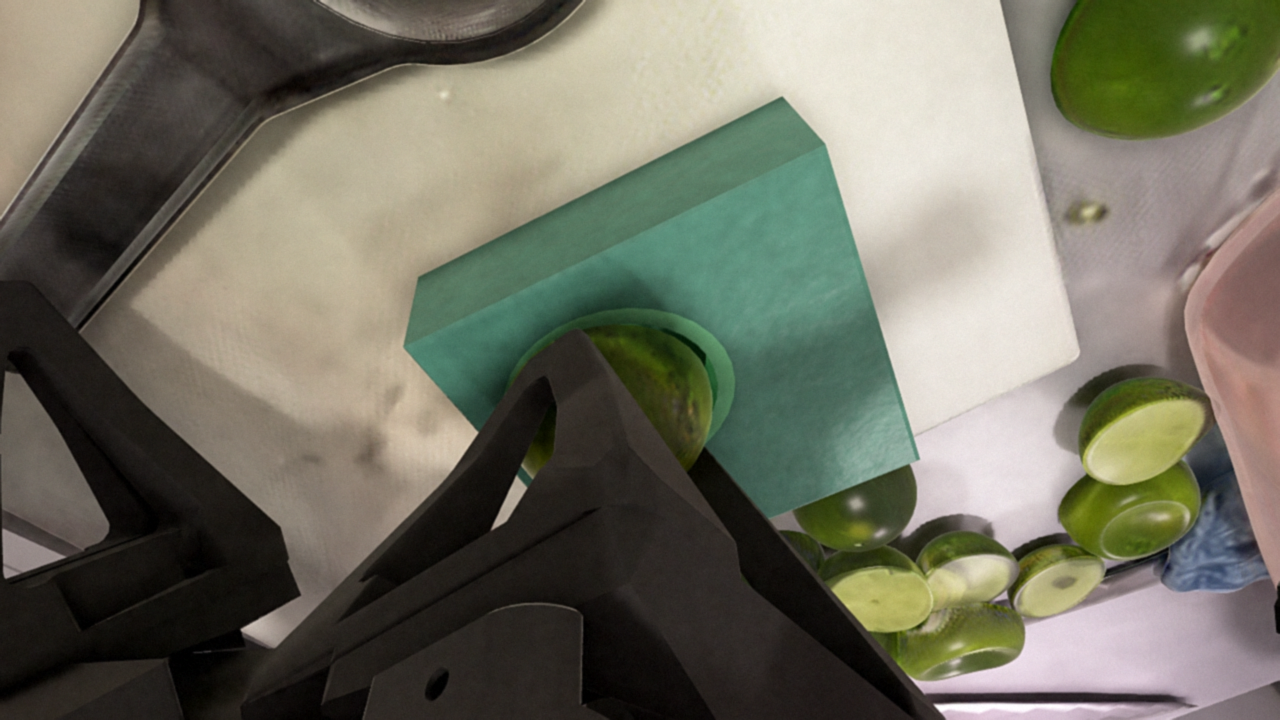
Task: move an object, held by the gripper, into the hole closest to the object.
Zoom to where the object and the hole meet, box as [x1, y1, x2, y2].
[310, 190, 730, 610]
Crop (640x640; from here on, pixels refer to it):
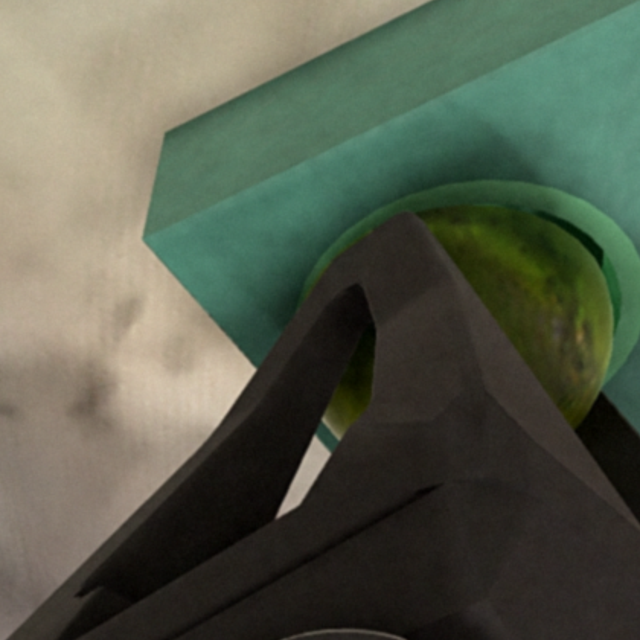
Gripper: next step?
Shift the object 3 mm right and 6 mm away from the camera. Then push it straight in.
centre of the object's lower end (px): [455, 329]
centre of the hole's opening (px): [473, 323]
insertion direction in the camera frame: [-0.13, -0.61, 0.78]
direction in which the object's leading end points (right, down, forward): [-0.13, -0.59, 0.79]
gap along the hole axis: 7 mm
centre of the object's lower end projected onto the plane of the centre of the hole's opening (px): [451, 297]
